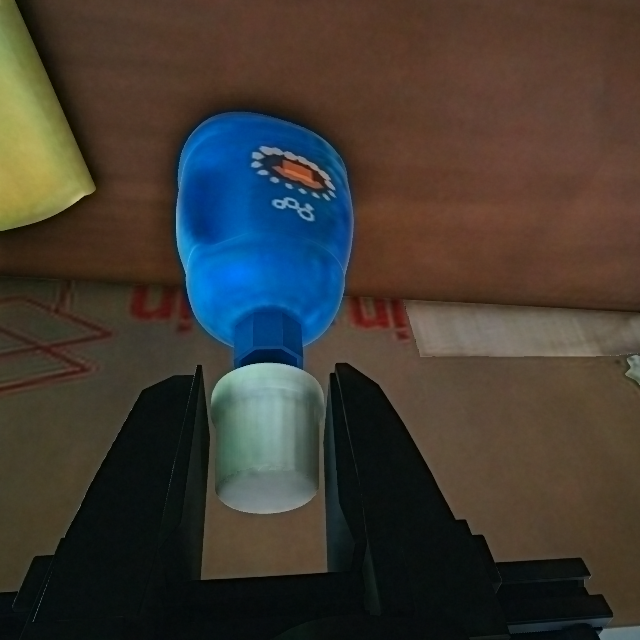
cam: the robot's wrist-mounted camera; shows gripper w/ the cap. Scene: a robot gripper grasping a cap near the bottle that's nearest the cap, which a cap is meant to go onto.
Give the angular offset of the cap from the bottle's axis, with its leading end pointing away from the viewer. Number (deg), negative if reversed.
3
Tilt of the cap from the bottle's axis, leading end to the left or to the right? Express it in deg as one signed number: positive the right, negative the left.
0
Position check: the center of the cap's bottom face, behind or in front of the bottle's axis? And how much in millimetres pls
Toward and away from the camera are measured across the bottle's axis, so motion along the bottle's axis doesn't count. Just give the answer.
12.5 mm in front
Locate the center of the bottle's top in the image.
(269, 367)
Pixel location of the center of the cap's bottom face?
(268, 396)
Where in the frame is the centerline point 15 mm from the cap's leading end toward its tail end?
(268, 453)
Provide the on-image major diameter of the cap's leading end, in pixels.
111
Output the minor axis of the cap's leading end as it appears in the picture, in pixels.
66
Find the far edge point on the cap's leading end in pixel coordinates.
(268, 426)
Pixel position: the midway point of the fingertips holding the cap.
(267, 415)
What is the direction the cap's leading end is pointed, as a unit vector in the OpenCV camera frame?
[-0.08, -0.70, 0.71]
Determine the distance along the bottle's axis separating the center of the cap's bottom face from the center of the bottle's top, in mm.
17.8
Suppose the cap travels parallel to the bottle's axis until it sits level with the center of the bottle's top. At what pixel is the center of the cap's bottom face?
(268, 338)
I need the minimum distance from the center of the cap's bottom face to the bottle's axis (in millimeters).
12.5
